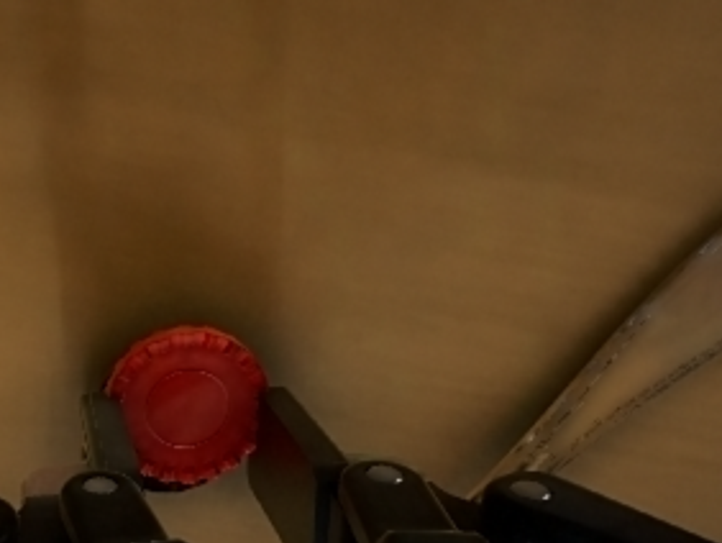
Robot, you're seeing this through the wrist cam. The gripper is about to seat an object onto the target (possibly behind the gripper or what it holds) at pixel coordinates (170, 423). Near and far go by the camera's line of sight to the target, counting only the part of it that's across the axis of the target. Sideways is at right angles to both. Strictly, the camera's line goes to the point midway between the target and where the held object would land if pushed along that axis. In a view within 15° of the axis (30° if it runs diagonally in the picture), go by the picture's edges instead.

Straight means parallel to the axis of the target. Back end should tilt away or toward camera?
toward
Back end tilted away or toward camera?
away
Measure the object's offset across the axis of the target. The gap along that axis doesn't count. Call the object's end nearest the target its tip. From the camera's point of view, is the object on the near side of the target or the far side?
The near side.
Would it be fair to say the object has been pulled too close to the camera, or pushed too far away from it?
pulled
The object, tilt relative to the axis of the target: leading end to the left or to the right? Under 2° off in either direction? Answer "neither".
neither
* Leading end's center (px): (183, 400)
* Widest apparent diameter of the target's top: 158 px
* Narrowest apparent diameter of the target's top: 145 px
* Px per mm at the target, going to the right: 4.9
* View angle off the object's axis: 27.0°
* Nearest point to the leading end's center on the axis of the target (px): (172, 429)
